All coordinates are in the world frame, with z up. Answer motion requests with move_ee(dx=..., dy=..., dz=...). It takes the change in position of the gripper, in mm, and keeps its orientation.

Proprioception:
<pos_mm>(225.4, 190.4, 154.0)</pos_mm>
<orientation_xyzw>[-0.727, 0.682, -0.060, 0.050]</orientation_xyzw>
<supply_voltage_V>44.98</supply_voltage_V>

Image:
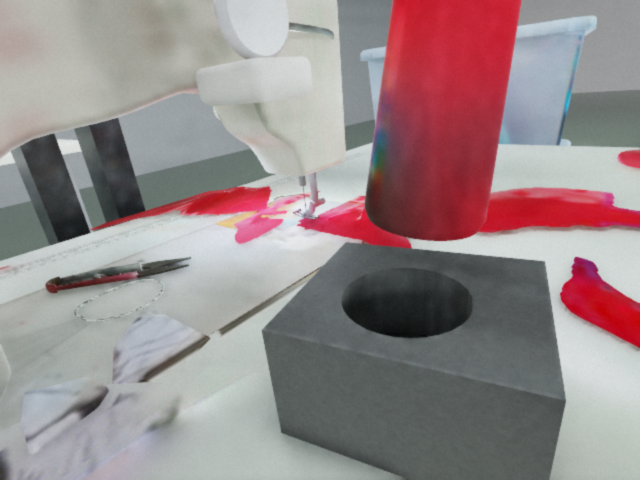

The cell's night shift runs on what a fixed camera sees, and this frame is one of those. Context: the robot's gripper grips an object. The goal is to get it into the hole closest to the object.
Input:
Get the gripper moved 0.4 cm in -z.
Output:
move_ee(dx=0.0, dy=0.0, dz=-4.0)

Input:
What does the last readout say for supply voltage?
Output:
44.98 V
